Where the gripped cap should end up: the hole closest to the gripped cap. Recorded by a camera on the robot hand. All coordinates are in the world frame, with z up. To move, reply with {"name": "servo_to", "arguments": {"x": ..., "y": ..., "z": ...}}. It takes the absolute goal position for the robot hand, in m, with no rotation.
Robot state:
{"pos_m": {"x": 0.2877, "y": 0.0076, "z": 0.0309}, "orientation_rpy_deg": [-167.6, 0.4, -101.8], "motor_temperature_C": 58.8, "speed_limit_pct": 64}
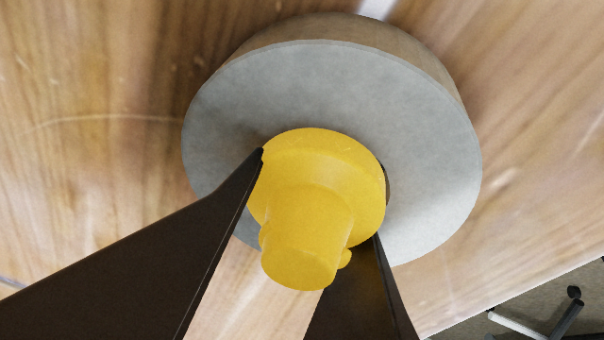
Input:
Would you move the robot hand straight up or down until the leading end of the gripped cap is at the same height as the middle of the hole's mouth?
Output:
{"name": "servo_to", "arguments": {"x": 0.2877, "y": 0.0076, "z": 0.0292}}
